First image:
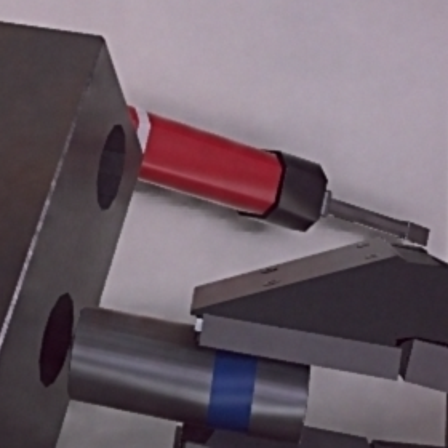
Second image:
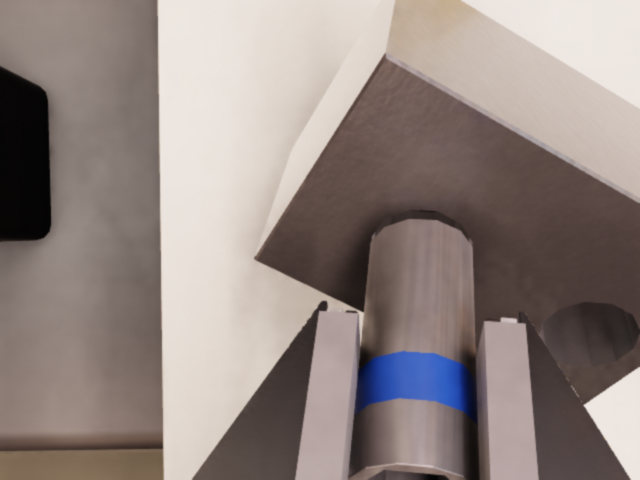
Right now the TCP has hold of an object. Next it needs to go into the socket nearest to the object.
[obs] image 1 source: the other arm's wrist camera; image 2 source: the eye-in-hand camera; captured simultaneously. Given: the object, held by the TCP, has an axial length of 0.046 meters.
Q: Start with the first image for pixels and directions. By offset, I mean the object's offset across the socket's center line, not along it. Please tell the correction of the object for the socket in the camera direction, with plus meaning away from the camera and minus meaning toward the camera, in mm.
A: +5 mm
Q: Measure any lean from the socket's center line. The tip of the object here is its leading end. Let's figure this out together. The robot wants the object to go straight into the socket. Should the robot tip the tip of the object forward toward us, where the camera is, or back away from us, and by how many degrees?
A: Back away from us, 9 degrees.
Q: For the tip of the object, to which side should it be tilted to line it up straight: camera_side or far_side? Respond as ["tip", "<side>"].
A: ["tip", "far_side"]
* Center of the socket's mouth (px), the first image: (57, 339)
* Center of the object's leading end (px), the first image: (76, 351)
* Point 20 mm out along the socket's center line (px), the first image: (146, 363)
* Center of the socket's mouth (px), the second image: (420, 249)
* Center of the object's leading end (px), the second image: (420, 251)
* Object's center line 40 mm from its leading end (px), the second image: (413, 452)
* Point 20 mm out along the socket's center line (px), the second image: (416, 321)
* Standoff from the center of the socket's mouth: 6 mm
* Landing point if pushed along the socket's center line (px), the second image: (421, 231)
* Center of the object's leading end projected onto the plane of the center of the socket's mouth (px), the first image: (49, 344)
